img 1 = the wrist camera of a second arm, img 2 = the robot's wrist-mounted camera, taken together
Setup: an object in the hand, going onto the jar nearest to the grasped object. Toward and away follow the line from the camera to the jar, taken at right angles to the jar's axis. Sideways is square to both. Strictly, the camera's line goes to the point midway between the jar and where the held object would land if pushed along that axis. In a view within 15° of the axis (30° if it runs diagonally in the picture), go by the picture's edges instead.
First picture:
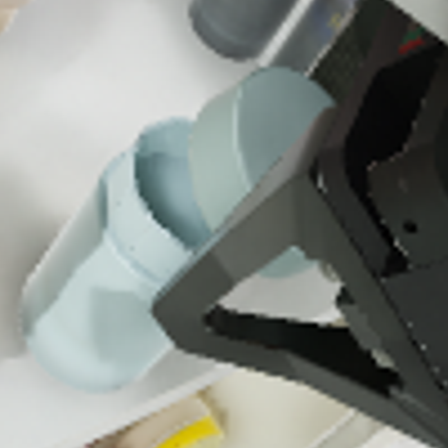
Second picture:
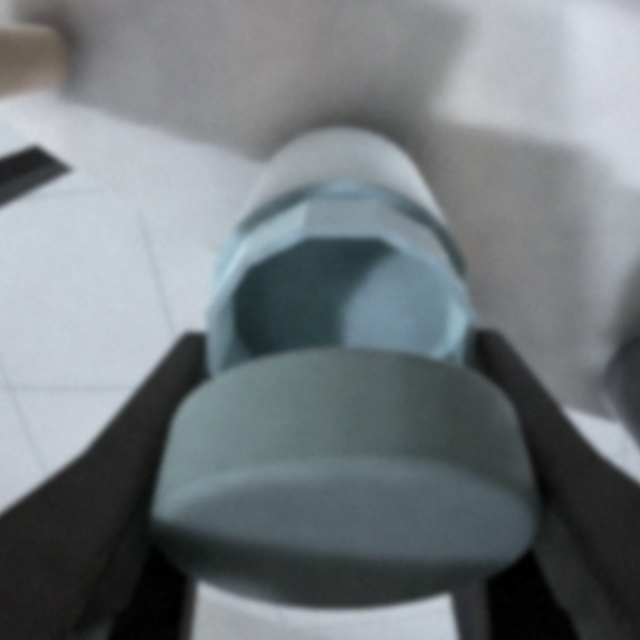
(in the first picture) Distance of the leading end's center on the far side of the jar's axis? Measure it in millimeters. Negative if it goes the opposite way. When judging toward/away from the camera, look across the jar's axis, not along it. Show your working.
The first picture: leading end at (255, 185), jar at (199, 185)
The second picture: leading end at (344, 449), jar at (340, 349)
Let g be the gap along the axis, d the offset away from the first picture's camera, and s the offset downward in the first picture
s ≈ 9.7 mm
In the first picture it looks 7.8 mm out along the axis: 0.68 g + 0.73 d - 0.02 s = 7.8
In the second picture it looks 0.6 mm across the axis (right is positive): 0.99 d - 0.13 s = 0.6
Solving: g = 9.7 mm, d = 1.9 mm
So: +1.9

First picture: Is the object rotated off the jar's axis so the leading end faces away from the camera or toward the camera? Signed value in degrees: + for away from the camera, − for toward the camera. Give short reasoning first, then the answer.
Leading end at (255, 185)
10 mm back along its center line: (287, 169)
If it were straight, that would be at (276, 159)
The difference has a component of 1.9 px away from the camera
At about 3.35 px/mm, that's 1.9 / 3.35 = 0.6 mm
Its back end leans asin(0.6 / 10) = 3° that way, so its leading end points toward the camera
So: -3

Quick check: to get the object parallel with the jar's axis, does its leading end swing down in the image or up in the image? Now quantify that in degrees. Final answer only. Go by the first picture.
Down, 18°
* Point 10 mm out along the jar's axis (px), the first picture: (218, 160)
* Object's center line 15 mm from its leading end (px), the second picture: (346, 552)
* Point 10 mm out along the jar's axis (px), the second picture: (340, 388)
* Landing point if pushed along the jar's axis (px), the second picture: (344, 408)
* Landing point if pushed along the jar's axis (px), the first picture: (235, 209)

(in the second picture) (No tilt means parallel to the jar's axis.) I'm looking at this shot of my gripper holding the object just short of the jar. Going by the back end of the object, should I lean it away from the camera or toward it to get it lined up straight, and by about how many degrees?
Toward the camera, 18°
